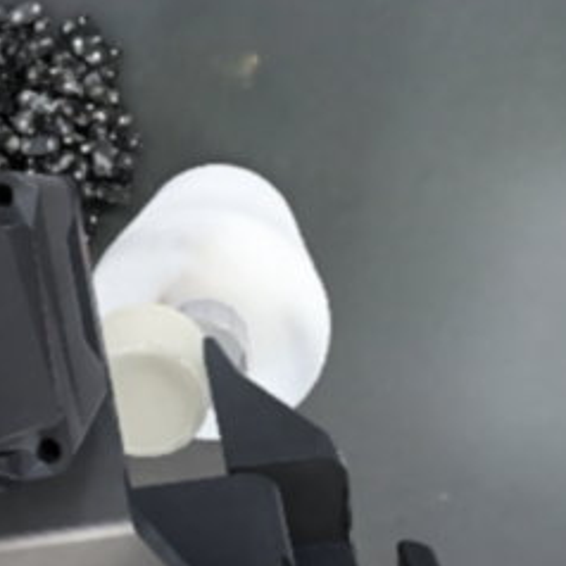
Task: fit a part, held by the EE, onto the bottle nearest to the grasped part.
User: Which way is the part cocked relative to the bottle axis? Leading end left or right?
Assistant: Left
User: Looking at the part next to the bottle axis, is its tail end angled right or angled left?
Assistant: Right
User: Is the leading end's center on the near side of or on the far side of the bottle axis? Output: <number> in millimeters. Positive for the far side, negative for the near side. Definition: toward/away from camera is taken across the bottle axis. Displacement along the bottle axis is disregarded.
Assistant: -1.6
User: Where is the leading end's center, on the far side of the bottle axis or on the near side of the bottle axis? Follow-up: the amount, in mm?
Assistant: 1.6 mm to the near side
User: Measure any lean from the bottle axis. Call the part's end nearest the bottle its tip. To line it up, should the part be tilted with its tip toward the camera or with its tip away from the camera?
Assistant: Tilt it 4.9° with its tip away from the camera.
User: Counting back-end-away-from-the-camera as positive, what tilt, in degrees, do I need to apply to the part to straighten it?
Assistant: -4.9 degrees
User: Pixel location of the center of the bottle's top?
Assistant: x=202, y=364
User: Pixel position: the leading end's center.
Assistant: x=146, y=359
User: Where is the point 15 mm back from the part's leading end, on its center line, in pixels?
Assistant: x=144, y=384
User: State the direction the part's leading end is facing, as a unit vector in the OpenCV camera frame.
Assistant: [0.05, -0.29, 0.95]
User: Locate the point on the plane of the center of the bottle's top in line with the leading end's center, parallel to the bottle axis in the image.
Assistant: x=150, y=347
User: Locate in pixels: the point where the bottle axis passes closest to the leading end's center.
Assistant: x=201, y=377
